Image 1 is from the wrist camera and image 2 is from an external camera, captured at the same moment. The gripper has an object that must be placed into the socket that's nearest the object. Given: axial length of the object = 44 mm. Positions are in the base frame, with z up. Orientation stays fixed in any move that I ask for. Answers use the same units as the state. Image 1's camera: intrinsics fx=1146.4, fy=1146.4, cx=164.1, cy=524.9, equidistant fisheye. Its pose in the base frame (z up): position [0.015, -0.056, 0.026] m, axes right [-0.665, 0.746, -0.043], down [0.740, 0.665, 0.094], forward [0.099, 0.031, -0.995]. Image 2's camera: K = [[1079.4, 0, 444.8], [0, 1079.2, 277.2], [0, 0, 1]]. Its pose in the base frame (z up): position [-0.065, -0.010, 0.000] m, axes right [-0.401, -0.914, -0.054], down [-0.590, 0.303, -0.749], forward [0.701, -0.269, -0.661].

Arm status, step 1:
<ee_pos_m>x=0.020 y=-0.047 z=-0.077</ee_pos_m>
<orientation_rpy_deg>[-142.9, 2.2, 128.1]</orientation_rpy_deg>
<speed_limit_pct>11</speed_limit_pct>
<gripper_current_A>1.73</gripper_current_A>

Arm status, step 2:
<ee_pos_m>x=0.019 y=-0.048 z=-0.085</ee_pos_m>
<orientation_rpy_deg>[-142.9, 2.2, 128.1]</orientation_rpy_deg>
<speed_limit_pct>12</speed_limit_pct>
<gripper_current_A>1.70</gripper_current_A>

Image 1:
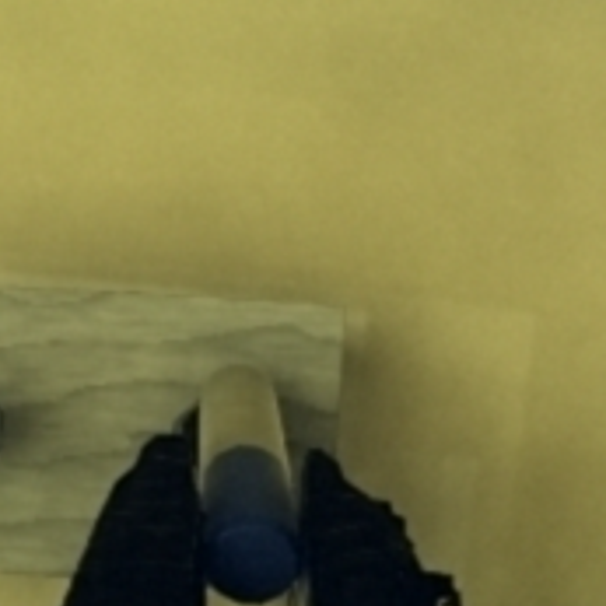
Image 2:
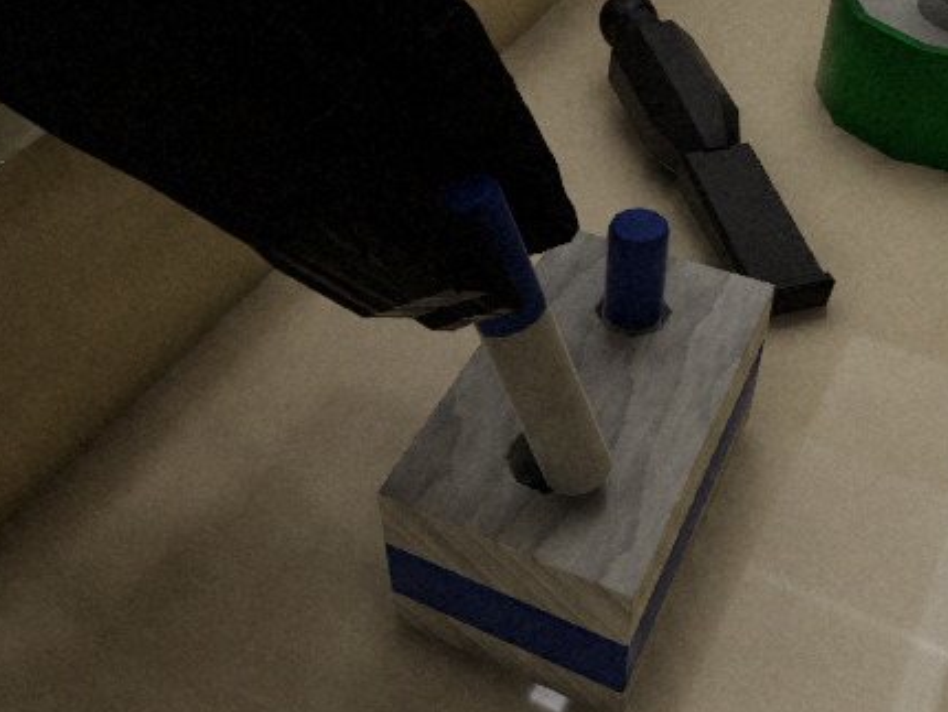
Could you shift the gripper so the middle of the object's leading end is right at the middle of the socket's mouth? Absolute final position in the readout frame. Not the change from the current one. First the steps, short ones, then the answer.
Now at x=0.019 y=-0.048 z=-0.085
Move by x=0.006 y=0.002 z=-0.003
x: 0.019 + 0.006 = 0.025
y: -0.048 + 0.002 = -0.046
z: -0.085 - 0.003 = -0.088
=> x=0.025 y=-0.046 z=-0.088
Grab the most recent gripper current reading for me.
1.70 A
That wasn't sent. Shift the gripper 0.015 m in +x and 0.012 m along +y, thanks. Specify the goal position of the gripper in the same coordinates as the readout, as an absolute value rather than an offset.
x=0.034 y=-0.036 z=-0.085
